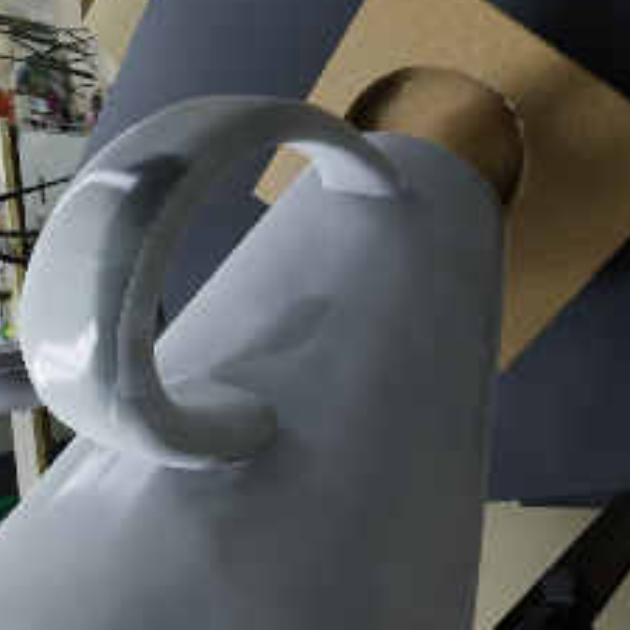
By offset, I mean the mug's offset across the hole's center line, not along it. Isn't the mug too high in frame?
No
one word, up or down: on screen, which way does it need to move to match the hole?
up
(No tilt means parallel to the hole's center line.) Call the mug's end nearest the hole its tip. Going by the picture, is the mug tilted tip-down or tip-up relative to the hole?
tip-up
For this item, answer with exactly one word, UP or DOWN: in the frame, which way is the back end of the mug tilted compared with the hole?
DOWN
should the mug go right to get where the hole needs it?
yes
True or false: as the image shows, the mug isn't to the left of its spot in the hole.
False
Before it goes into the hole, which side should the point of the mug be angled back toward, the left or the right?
It should be angled back toward the left.
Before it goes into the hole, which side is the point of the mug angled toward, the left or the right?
It's angled toward the right.
